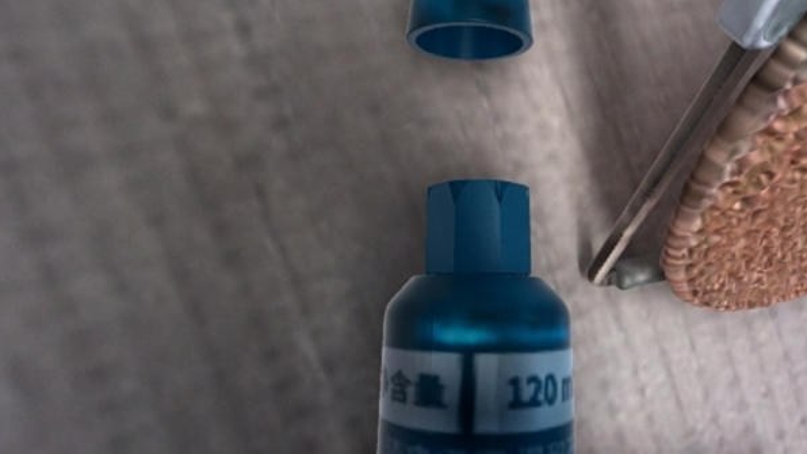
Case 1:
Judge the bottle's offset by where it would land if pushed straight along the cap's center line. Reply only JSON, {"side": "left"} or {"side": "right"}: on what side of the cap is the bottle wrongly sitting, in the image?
{"side": "right"}
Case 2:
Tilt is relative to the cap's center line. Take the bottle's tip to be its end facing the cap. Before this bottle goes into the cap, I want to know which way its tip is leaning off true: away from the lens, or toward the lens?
Away from the lens
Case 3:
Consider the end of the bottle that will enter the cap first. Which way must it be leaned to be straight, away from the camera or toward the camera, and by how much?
Toward the camera, 9.7°
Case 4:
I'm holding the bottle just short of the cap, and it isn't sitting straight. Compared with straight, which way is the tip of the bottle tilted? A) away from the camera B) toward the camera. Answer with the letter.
A
